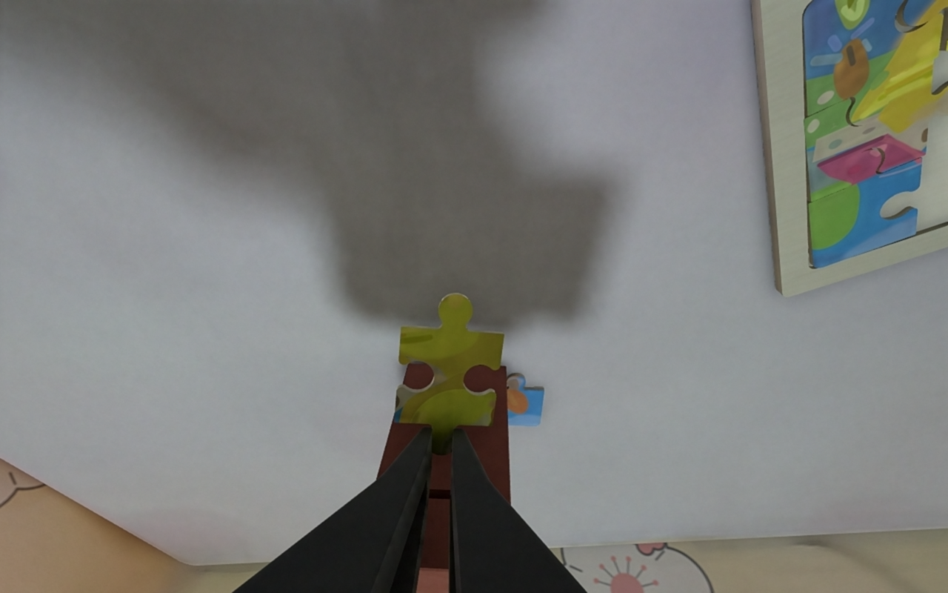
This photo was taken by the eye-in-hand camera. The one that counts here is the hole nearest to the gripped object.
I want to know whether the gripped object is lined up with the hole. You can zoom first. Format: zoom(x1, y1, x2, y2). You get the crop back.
zoom(230, 190, 590, 550)
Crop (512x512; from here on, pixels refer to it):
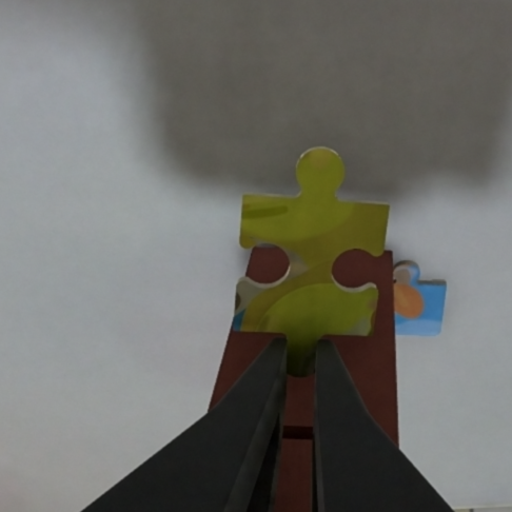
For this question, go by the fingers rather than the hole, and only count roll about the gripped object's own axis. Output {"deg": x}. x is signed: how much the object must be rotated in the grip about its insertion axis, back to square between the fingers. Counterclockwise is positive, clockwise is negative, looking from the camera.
{"deg": -5}
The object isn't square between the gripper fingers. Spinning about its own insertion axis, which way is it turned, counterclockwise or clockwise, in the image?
counterclockwise
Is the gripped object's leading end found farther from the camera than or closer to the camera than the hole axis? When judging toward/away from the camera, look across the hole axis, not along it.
Closer
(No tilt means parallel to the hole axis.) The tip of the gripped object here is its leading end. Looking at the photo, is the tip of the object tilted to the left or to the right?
To the left.
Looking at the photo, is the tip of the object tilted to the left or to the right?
To the left.
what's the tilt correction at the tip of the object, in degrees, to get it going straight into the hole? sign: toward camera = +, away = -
-22°
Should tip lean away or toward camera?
away
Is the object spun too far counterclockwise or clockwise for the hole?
Counterclockwise
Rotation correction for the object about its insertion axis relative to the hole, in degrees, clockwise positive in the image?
+8
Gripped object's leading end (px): (299, 374)
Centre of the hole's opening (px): (305, 432)
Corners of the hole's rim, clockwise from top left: (246, 423), (367, 428), (366, 442), (243, 436)
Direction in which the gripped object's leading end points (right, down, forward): [-0.11, 0.98, 0.19]
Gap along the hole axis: 27.9 mm
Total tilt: 24 degrees
